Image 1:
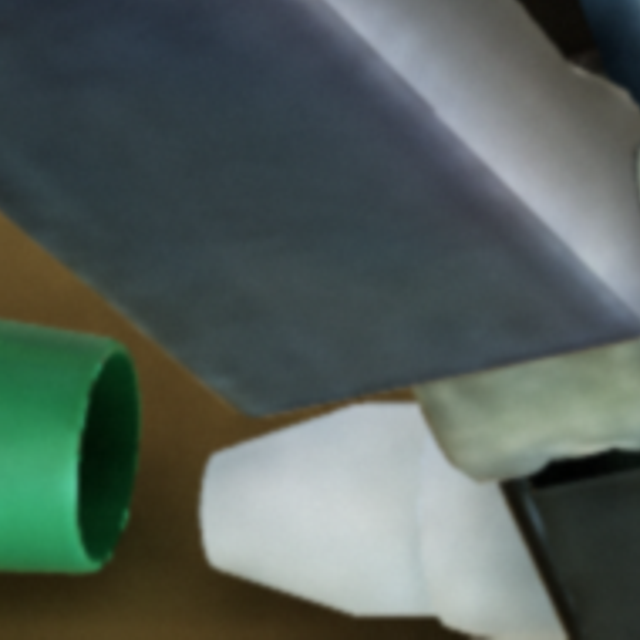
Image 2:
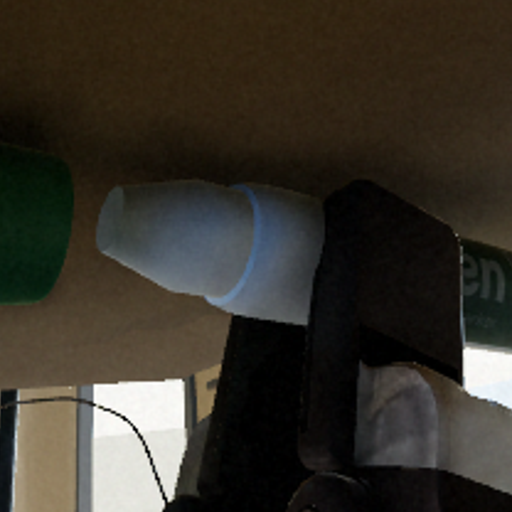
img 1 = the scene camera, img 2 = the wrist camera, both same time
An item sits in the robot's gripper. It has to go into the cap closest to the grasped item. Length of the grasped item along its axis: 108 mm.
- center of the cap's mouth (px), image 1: (107, 456)
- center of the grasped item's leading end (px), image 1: (218, 510)
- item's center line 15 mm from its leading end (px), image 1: (429, 509)
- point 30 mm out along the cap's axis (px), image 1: (532, 499)
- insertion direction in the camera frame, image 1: [-0.98, -0.09, 0.15]
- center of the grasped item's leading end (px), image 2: (109, 218)
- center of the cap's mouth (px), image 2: (46, 227)
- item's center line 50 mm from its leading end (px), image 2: (405, 280)
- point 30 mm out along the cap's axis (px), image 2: (265, 244)
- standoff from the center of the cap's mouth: 8.2 mm
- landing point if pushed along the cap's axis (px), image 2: (41, 212)
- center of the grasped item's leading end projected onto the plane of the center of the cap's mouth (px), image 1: (103, 498)

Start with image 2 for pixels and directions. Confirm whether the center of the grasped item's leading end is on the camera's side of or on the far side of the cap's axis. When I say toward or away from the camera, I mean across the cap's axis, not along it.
far side

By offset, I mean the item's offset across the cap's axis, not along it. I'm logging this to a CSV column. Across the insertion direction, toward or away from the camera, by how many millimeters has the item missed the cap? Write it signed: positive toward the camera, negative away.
-2.4

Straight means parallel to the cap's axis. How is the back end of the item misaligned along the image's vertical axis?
Tilted down

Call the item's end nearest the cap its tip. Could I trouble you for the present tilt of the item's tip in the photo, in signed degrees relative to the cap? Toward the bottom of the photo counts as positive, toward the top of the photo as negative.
-6.3°

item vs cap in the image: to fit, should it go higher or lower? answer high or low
low

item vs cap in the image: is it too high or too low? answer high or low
high

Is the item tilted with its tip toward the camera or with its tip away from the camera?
It's tilted 3.1° with its tip away from the camera.
